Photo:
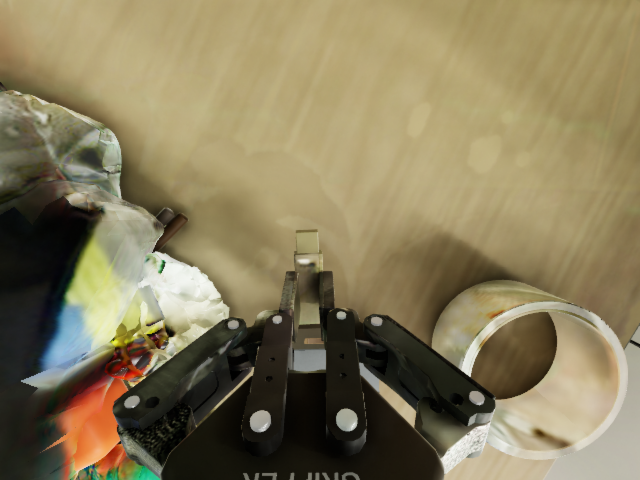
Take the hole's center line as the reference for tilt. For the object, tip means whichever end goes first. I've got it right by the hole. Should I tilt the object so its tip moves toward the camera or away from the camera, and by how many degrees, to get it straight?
Tip toward the camera, 13°
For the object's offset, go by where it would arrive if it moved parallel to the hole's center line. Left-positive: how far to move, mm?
-4.6 mm
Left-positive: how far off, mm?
4.6 mm
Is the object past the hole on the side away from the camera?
No
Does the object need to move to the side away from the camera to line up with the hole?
Yes
